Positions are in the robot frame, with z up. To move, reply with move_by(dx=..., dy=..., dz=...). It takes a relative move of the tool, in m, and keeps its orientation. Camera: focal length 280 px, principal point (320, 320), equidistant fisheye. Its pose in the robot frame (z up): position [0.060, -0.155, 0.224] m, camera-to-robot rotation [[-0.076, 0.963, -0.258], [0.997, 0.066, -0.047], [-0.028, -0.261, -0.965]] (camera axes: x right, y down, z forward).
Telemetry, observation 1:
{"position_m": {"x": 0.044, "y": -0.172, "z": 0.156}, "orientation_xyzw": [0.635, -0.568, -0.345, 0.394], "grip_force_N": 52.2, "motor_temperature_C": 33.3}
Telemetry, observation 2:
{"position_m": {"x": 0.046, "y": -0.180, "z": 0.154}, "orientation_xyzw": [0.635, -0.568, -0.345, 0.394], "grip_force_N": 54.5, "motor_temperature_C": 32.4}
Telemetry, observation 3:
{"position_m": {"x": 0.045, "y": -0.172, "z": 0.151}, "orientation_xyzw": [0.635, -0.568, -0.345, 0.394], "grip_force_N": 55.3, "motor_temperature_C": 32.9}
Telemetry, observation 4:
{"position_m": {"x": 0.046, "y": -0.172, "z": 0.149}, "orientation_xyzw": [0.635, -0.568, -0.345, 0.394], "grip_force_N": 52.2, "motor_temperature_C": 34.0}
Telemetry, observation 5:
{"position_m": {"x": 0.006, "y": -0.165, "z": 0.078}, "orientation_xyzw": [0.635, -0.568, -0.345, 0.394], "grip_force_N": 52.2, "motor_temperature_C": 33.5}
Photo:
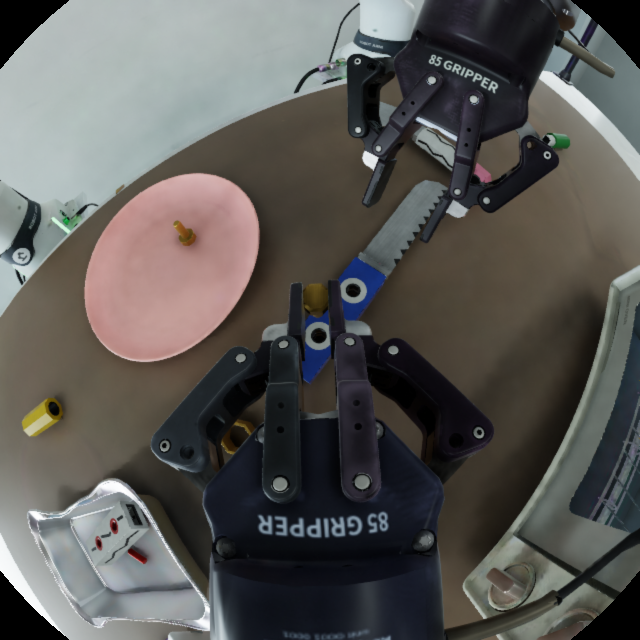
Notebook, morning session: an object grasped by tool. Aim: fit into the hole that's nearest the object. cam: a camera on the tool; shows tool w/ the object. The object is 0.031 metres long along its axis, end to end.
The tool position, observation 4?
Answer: {"x": 0.046, "y": -0.172, "z": 0.149}
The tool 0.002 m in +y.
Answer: move_by(dx=0.000, dy=0.002, dz=0.000)
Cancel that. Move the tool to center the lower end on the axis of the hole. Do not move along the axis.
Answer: move_by(dx=0.009, dy=0.000, dz=0.000)
